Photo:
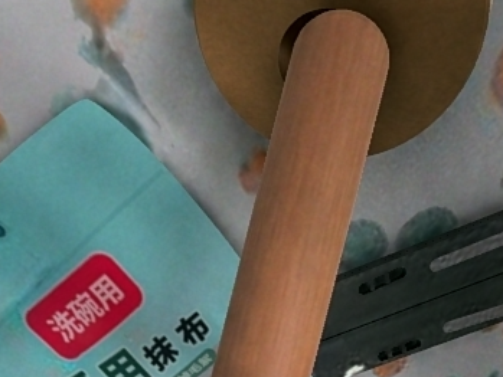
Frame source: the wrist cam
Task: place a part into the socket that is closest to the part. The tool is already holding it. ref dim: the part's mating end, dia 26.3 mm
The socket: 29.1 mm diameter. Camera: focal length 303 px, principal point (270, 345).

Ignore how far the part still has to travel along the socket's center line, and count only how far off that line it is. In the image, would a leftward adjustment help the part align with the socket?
Yes
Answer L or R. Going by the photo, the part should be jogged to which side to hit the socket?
L
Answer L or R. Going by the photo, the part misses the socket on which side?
R
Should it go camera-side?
No.
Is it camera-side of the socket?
Yes.
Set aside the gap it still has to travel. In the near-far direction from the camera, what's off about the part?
It's too near the camera.
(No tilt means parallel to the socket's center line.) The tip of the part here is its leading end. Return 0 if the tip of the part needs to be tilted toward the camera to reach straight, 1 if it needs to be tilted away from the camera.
1
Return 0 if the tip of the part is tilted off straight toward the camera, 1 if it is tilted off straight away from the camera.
0
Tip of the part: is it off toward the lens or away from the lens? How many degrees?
Toward the lens, 5°
